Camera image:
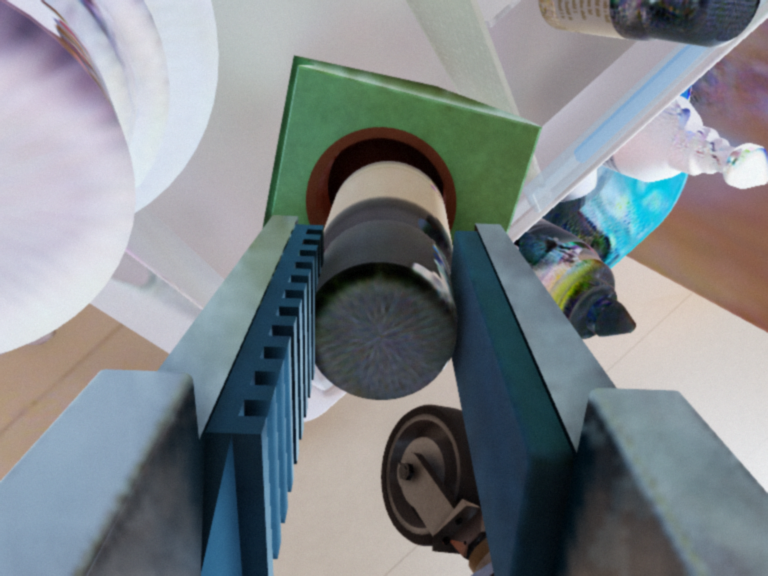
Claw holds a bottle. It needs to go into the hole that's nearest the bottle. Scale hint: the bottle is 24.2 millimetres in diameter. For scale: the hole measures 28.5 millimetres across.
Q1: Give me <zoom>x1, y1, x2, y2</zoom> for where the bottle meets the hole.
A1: <zoom>260, 110, 550, 400</zoom>
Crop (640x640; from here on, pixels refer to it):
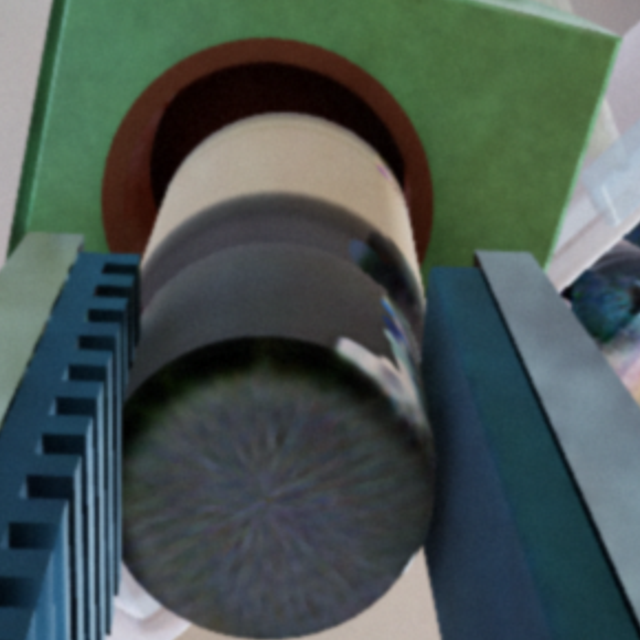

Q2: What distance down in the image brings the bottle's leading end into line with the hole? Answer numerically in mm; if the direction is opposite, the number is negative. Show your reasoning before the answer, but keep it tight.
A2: Leading end at [284, 234], hole at [266, 209]
Gap along the axis ≈ 2.8 mm
Pushed straight in, it lands at [285, 228]
Its miss has a component of 18.6 px down in the image
Scale that way ≈ 9.9 px/mm
Offset = 18.6 / 9.9 = 1.9 mm
Final answer: -1.9

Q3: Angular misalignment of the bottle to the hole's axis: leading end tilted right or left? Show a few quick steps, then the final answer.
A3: Leading end at [284, 234]
50 mm back along its center line: [268, 444]
If it were straight, that would be at [242, 416]
The difference has a component of 26.0 px right
At about 15.85 px/mm, that's 26.0 / 15.85 = 1.6 mm
Its tail end leans asin(1.6 / 50) = 2° that way, so its leading end points left
Final answer: Left

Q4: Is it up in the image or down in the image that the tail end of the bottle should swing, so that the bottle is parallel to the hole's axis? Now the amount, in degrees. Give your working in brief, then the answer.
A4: Leading end at [284, 234]
50 mm back along its center line: [268, 444]
If it were straight, that would be at [242, 416]
The difference has a component of 28.4 px down in the image
At about 14.79 px/mm, that's 28.4 / 14.79 = 1.9 mm
Its tail end leans asin(1.9 / 50) = 2° that way, so its leading end points up in the image
Final answer: 2° up

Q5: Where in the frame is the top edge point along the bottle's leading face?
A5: [284, 109]

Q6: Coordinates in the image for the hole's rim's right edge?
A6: [410, 211]

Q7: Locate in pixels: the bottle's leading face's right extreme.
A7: [408, 235]

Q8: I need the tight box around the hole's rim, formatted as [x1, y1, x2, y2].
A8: [124, 62, 410, 346]

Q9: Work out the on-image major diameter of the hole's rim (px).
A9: 288

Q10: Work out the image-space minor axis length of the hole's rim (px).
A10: 282

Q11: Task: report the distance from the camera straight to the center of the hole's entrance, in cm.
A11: 13.4 cm
